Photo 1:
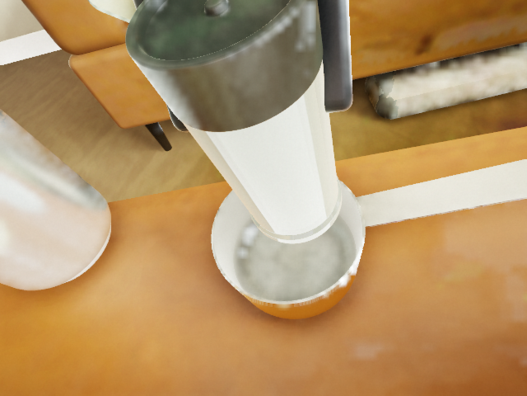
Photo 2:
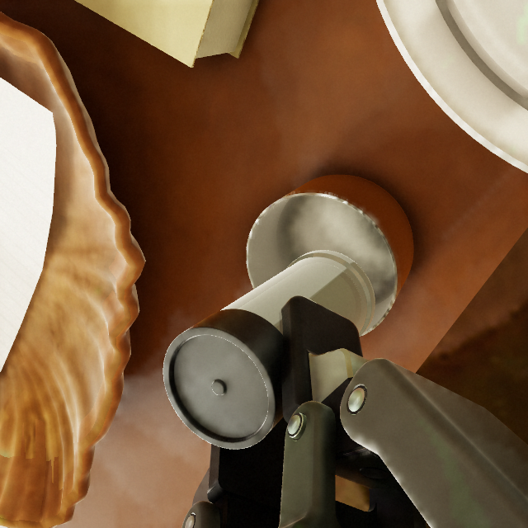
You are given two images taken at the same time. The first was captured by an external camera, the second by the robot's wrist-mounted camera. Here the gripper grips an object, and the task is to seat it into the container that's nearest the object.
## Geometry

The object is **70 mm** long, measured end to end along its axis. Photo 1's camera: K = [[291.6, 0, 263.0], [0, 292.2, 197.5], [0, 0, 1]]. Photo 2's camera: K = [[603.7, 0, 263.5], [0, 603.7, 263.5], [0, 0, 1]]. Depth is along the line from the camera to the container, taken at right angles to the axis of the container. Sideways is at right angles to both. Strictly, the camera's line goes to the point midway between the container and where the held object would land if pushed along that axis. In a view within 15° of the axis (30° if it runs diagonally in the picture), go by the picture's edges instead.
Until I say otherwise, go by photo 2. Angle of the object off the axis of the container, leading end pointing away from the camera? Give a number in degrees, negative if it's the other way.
+4

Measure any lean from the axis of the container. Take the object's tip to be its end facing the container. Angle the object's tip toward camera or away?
toward

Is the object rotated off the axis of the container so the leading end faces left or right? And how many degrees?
5° right

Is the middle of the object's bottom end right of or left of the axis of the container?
Right

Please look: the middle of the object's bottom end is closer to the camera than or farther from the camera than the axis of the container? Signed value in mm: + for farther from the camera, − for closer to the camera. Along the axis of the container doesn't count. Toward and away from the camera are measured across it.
+3.5

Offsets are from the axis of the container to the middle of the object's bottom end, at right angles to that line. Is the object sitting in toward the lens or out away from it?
out
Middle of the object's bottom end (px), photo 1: x=294, y=200
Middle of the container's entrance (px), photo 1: x=284, y=224
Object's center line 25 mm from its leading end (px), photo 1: x=278, y=160
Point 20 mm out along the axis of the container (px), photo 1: x=274, y=193
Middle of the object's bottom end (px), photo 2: x=328, y=297
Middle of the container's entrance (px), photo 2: x=317, y=270
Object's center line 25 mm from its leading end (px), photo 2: x=296, y=323
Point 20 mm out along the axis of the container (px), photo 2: x=294, y=295
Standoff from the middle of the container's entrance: 2.6 mm
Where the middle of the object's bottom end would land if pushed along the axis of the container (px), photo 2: x=330, y=294
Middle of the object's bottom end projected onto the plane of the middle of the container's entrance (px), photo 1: x=295, y=203
